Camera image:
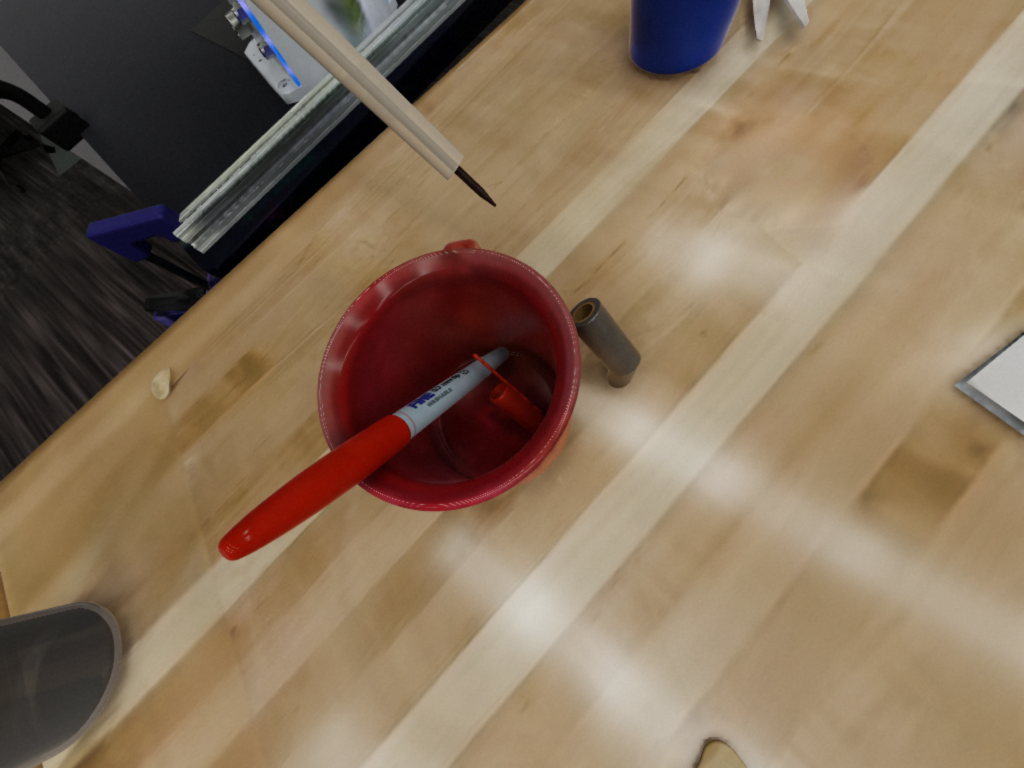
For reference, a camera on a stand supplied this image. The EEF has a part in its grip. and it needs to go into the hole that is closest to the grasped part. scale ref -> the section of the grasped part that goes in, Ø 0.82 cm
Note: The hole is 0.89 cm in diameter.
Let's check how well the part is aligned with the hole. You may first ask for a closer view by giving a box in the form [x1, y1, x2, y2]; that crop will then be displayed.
[430, 60, 700, 330]
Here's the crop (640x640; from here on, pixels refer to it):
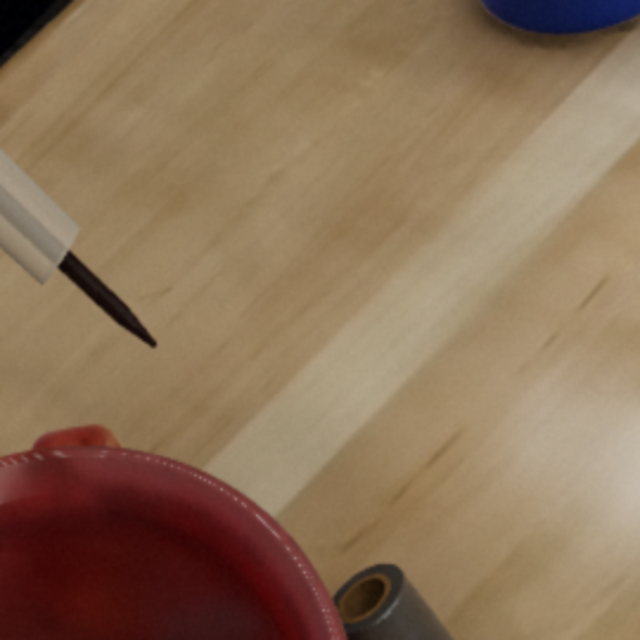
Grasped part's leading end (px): (155, 346)
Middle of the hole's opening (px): (363, 598)
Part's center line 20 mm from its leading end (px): (34, 230)
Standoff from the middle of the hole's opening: 55.3 mm
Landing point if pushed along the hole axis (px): (367, 602)
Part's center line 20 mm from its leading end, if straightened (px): (46, 213)
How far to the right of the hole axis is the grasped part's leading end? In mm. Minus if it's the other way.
0.2
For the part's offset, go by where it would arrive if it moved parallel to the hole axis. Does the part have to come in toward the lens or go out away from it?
out
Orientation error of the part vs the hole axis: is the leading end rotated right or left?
Right
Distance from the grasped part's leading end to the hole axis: 2.0 mm
